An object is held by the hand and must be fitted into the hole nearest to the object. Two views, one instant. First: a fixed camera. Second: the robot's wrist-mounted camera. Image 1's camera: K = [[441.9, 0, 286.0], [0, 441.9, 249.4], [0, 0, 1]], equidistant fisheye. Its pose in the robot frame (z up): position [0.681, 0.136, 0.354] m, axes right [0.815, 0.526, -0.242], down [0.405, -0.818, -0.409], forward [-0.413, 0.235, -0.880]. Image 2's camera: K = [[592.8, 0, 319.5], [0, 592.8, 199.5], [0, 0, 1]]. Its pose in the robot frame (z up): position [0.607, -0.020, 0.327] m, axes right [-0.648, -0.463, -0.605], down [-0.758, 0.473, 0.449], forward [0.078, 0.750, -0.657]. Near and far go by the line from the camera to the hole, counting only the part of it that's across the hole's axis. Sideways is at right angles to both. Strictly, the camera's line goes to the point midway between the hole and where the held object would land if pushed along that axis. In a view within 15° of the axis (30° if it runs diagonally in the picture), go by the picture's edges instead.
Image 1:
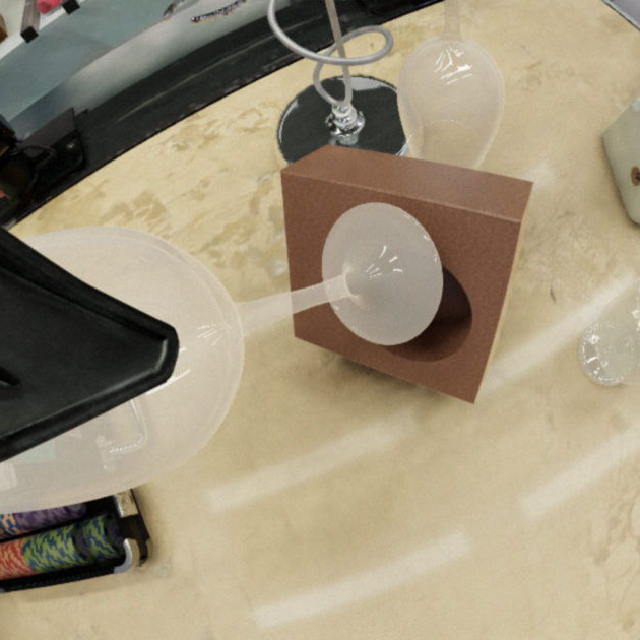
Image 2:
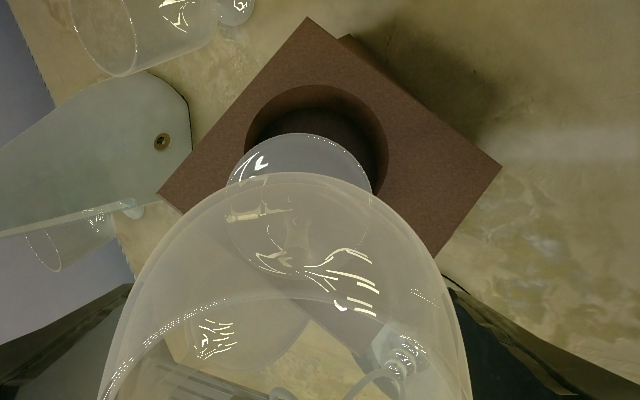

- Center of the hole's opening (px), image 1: (407, 309)
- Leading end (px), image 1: (379, 274)
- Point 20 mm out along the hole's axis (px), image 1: (392, 330)
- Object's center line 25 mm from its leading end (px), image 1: (349, 284)
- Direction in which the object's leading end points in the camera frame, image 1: [0.72, -0.13, 0.68]
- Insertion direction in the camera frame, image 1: [0.57, -0.45, 0.68]
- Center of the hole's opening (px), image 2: (316, 154)
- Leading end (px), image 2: (298, 207)
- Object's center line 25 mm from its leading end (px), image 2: (298, 219)
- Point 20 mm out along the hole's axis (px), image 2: (318, 145)
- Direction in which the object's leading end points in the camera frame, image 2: [-0.02, -0.21, 0.98]
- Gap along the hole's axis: 16.3 mm
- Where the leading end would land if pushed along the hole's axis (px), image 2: (298, 211)
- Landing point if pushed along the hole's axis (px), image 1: (392, 259)
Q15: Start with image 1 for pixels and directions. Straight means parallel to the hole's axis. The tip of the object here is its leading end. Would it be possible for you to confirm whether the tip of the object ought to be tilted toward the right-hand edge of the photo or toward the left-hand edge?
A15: It ought to be tilted toward the left-hand edge.
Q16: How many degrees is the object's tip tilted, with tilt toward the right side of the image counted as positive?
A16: 17°
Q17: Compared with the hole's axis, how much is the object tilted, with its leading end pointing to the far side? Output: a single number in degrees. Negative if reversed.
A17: 10
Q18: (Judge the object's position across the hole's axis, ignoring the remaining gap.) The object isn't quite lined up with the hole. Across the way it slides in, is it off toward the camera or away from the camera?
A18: toward
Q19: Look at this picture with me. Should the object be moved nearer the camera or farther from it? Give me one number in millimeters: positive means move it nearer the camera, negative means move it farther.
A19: -21.5 mm
